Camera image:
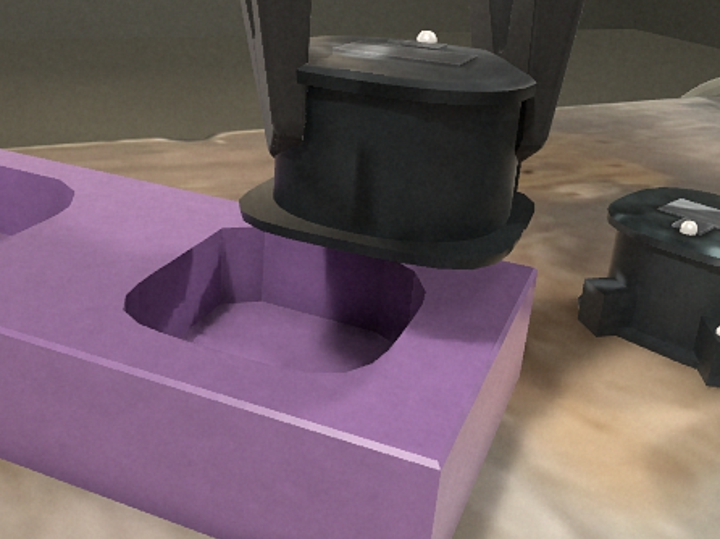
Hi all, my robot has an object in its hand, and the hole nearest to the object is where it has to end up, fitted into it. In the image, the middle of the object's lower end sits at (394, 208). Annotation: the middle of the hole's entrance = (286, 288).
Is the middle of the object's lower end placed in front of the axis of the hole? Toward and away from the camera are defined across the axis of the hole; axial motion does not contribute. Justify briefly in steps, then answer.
Bottom at (394, 208), hole at (286, 288)
Gap along the axis ≈ 12.9 mm
Pushed straight in, it lands at (385, 293)
Its miss has a component of 4.1 px away from the viewer
Scale that way ≈ 3.12 px/mm
Offset = 4.1 / 3.12 = 1.3 mm
So: no

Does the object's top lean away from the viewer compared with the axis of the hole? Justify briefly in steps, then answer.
Bottom at (394, 208)
20 mm back along its center line: (408, 62)
If it were straight, that would be at (409, 63)
The difference has a component of 1.1 px away from the viewer
At about 1.54 px/mm, that's 1.1 / 1.54 = 0.7 mm
Its top leans asin(0.7 / 20) = 2° that way, so its bottom points toward the viewer
So: yes

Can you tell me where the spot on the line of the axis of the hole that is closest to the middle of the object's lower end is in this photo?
(291, 203)
